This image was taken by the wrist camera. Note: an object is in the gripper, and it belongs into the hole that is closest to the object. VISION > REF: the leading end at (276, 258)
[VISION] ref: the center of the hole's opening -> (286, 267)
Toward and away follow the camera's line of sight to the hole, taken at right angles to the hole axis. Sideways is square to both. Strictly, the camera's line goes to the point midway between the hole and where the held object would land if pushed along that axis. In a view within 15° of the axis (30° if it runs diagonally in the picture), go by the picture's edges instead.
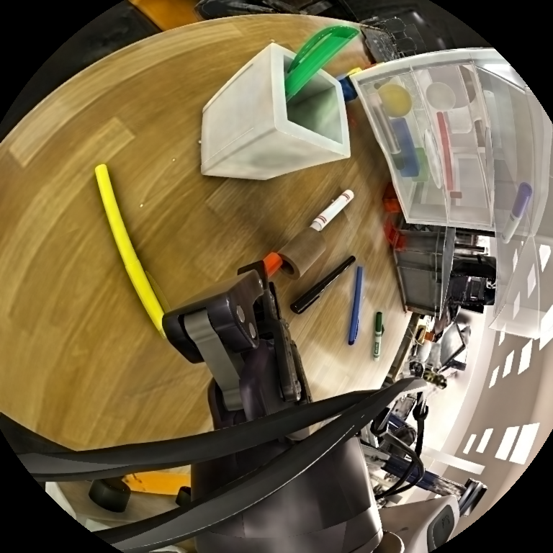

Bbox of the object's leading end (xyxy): [270, 252, 282, 264]
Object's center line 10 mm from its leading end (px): (269, 265)
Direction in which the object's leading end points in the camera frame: [0.64, -0.64, 0.42]
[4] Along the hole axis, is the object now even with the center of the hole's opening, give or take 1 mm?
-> Yes
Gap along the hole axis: 0.1 mm
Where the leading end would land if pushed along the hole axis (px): (276, 258)
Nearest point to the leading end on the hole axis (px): (286, 267)
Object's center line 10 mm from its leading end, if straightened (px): (269, 265)
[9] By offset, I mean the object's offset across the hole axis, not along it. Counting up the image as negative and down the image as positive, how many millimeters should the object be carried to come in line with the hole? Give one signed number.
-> +11.4 mm
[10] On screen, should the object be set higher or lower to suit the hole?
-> lower
